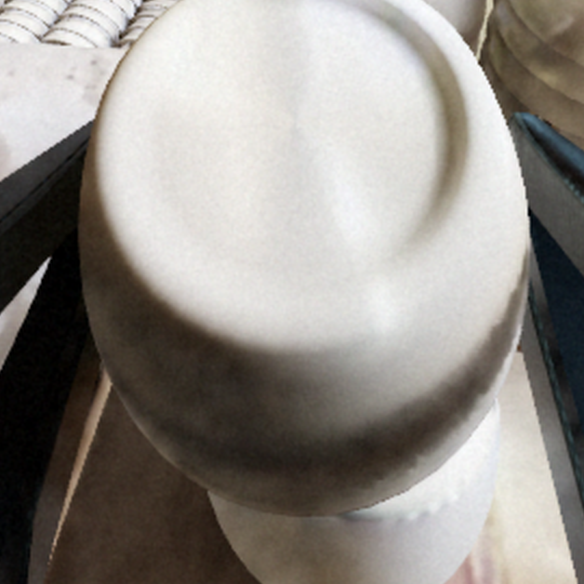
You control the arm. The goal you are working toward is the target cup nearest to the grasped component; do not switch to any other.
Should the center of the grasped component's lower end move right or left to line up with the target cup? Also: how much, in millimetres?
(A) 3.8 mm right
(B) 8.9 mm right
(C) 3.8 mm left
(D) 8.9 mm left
B
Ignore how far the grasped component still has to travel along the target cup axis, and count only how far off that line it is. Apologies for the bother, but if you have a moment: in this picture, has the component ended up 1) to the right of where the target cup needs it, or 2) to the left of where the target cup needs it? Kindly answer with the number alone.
2
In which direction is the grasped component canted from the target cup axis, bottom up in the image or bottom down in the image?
Up
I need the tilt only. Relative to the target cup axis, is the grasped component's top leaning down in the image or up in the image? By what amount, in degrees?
Down, 6.5°
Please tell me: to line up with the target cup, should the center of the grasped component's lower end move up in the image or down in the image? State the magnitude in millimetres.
Down, 13.0 mm
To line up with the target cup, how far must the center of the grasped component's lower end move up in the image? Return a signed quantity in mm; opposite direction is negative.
-13.0
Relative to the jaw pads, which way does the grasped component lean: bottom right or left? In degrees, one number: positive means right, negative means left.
0.7
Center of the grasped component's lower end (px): (309, 237)
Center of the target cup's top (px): (359, 359)
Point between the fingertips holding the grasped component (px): (310, 146)
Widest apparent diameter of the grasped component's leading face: 458 px
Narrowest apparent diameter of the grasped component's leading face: 423 px
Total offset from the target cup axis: 15.7 mm
